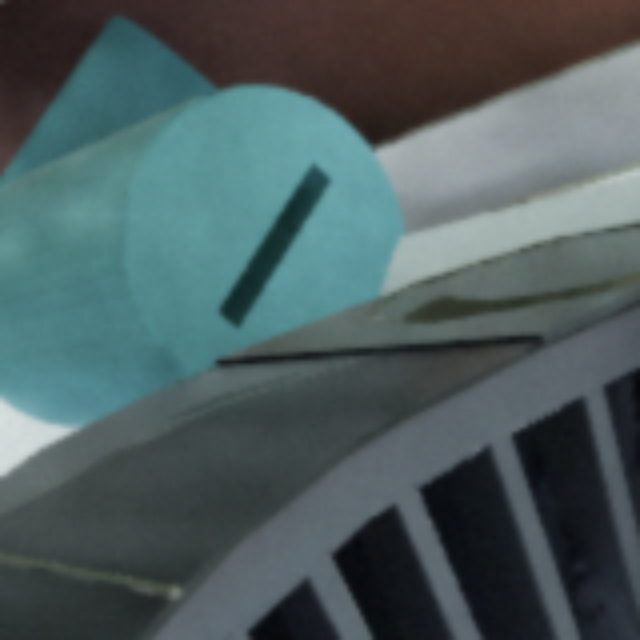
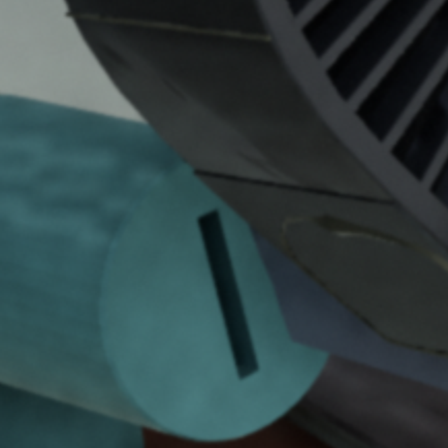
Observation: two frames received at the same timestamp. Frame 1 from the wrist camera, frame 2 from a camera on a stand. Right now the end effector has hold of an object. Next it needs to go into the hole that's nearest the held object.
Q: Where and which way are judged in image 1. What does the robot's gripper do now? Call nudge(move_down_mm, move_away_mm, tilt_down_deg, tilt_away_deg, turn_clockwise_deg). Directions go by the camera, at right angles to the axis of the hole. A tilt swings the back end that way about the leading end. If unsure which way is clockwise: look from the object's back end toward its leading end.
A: nudge(-7.4, 2.3, 1, -2, 8)
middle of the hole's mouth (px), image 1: (276, 243)
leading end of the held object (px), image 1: (372, 325)
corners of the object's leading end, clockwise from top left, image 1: (400, 237), (411, 244), (343, 419), (330, 412)
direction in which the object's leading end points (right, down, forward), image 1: [-0.61, 0.17, 0.78]
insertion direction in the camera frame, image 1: [-0.59, 0.14, 0.79]
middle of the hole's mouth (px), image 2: (228, 295)
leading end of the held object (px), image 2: (269, 265)
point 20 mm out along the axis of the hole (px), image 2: (372, 332)
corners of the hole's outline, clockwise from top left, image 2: (197, 218), (217, 208), (259, 370), (239, 380)
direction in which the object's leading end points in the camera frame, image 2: [-0.61, -0.22, 0.76]
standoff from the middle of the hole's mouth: 13.7 mm
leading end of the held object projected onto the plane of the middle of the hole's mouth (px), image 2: (172, 241)
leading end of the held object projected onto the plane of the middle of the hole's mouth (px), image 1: (271, 342)
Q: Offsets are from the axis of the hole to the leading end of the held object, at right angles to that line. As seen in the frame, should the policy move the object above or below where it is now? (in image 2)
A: Below
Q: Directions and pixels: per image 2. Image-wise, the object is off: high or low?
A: High
